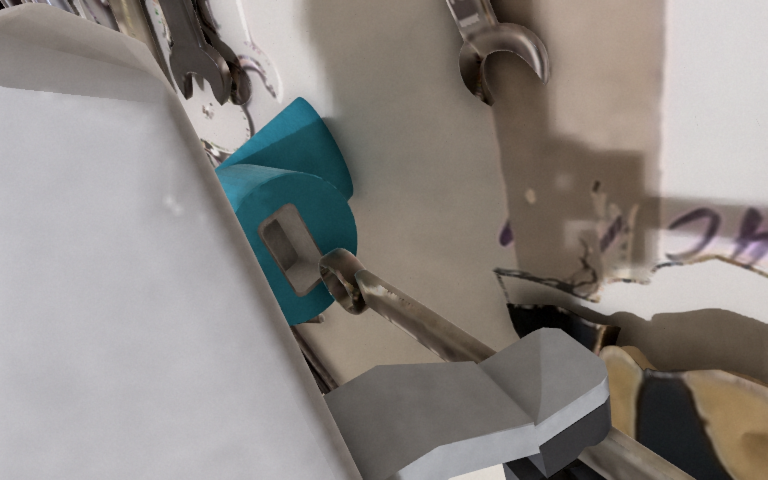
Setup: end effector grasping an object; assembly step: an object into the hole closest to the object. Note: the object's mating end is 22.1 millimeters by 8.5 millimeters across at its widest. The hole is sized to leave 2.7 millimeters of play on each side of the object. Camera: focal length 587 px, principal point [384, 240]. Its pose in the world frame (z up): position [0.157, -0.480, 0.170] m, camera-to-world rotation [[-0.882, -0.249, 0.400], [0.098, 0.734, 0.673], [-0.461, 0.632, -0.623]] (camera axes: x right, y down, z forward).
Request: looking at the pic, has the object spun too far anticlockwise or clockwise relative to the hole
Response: clockwise
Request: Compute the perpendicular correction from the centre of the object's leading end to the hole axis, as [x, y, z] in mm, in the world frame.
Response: [5.9, -11.4, 5.6]
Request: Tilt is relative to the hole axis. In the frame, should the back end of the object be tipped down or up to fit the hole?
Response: up
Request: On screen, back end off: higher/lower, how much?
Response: Lower, 7°
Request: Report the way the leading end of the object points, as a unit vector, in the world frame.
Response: [0.88, 0.25, -0.39]
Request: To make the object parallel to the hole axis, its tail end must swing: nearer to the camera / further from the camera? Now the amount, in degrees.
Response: 0°
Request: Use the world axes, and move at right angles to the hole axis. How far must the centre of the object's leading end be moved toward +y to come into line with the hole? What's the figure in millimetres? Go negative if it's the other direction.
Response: -11
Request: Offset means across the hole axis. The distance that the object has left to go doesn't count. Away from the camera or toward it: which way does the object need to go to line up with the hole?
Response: toward
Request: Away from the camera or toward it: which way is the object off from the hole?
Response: away
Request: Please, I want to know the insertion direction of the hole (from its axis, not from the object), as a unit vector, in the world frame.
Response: [0.90, 0.33, -0.29]
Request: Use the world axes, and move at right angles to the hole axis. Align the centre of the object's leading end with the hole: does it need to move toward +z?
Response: Yes
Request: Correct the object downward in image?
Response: No
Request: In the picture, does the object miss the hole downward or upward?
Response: It misses downward in the picture.
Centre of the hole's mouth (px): [295, 251]
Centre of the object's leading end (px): [329, 270]
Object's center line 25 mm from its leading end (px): [371, 297]
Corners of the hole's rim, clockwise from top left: [257, 230], [291, 204], [329, 269], [299, 296]
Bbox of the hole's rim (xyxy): [257, 204, 329, 296]
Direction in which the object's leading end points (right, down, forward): [-0.58, -0.28, 0.77]
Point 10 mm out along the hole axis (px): [312, 256]
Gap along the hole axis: 2 mm
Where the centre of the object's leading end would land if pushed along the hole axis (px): [325, 269]
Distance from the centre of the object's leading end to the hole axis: 14 mm
